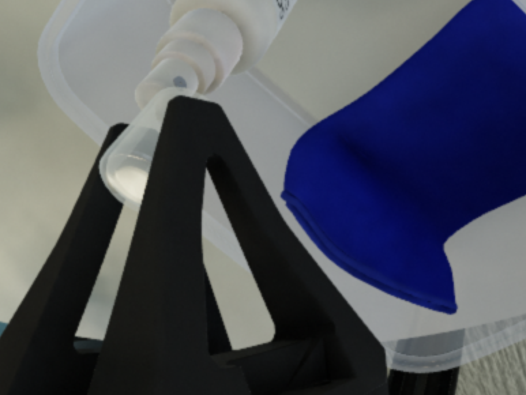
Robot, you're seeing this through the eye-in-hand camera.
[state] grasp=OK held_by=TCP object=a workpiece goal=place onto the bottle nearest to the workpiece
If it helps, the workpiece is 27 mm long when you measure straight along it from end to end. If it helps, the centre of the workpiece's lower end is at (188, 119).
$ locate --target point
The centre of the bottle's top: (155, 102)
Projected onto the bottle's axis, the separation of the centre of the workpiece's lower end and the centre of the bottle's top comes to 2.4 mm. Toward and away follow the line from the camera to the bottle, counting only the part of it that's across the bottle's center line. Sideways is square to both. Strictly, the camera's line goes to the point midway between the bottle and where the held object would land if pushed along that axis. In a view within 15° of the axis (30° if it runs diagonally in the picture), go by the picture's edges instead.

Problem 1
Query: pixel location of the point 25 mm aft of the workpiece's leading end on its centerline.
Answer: (140, 181)

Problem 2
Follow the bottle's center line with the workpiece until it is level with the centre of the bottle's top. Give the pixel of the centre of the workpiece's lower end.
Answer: (192, 114)

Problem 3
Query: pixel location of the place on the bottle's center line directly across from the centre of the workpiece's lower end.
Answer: (151, 107)

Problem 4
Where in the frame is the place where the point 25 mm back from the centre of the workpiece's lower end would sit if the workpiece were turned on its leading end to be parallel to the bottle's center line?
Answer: (142, 177)

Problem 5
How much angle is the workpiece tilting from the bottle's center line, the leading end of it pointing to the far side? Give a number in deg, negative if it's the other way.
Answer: -4

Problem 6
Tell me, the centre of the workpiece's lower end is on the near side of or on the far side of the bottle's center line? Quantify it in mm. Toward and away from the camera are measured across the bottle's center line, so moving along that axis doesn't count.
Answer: Near side, 5.2 mm

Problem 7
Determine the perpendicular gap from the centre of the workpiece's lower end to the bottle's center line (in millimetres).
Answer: 11.0 mm
